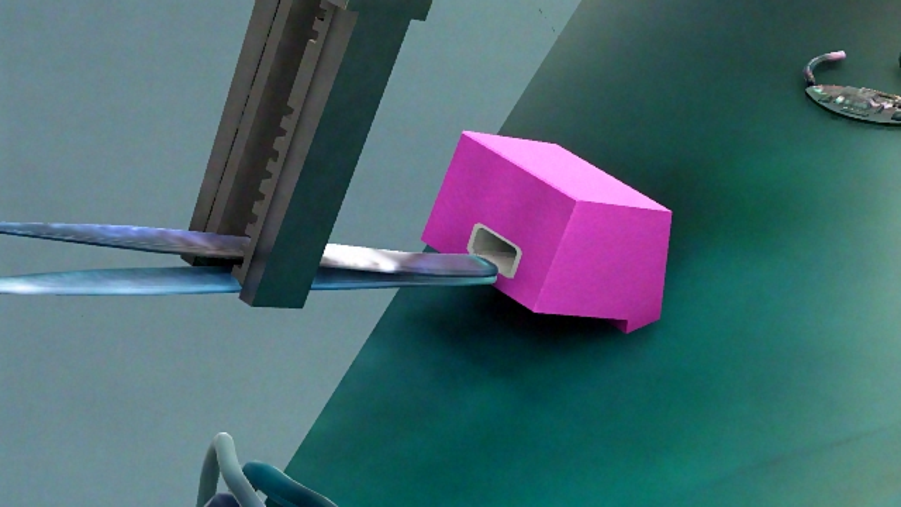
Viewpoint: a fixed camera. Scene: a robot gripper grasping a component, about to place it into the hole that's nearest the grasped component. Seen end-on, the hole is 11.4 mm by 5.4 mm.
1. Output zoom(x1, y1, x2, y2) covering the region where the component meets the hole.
zoom(330, 160, 550, 380)
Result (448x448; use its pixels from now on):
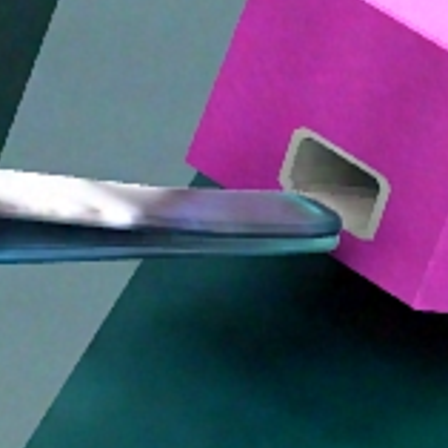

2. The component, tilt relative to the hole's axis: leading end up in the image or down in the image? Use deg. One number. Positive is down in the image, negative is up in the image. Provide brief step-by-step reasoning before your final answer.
Leading end at [322, 221]
30 mm back along its center line: [95, 216]
If it were straight, that would be at [106, 200]
The difference has a component of 17.4 px down in the image
At about 11.12 px/mm, that's 17.4 / 11.12 = 1.6 mm
Its tail end leans asin(1.6 / 30) = 3° that way, so its leading end points up in the image
So: -3

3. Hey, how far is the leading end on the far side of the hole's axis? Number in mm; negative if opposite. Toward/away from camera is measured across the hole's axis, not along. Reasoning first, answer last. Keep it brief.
Leading end at [322, 221], hole at [333, 183]
Gap along the axis ≈ 3.9 mm
Pushed straight in, it lands at [349, 223]
Its miss has a component of 19.3 px toward the camera
Scale that way ≈ 8.02 px/mm
Offset = 19.3 / 8.02 = 2.4 mm
So: -2.4

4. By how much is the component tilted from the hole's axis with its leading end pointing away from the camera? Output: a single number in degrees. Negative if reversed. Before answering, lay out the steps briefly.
If it were straight, the component would be seen about 41° from end-on
It's seen about 43° from end-on
Its tail end leans 43 - 41 = 2° away from the camera, so its leading end points toward the camera
So: -2

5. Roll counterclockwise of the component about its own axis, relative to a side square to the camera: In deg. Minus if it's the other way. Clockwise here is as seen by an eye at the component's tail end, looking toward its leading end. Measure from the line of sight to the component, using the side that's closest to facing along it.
-22

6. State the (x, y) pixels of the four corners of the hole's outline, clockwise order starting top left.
[304, 132], [384, 183], [364, 235], [284, 184]

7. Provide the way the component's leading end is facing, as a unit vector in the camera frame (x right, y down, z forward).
[0.69, 0.02, 0.72]

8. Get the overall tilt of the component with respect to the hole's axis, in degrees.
4°
